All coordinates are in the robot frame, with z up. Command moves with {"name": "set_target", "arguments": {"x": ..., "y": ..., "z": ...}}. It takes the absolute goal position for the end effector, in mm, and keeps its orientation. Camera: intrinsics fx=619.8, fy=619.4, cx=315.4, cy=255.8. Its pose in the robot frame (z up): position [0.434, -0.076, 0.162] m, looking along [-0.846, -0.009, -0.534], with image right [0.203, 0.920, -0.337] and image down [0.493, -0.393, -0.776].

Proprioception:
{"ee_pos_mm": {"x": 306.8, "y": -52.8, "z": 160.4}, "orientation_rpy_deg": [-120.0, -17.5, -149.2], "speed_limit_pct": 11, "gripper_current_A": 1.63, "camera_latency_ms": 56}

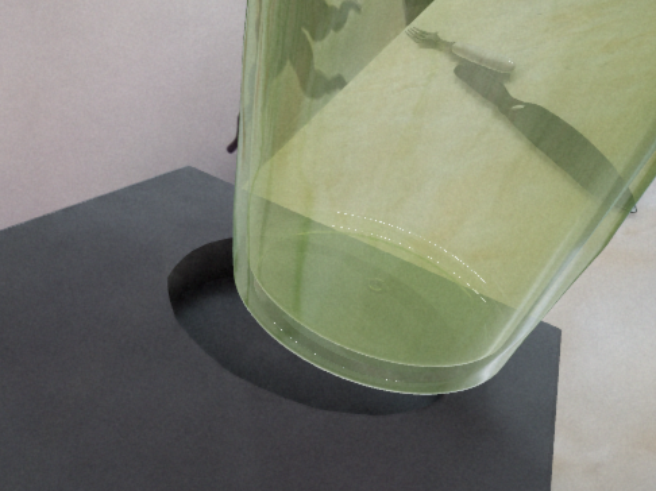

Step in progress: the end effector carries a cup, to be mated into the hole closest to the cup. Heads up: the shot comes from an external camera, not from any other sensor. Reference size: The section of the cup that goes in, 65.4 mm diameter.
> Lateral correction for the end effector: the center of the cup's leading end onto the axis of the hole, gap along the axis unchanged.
{"name": "set_target", "arguments": {"x": 303.7, "y": -60.6, "z": 166.2}}
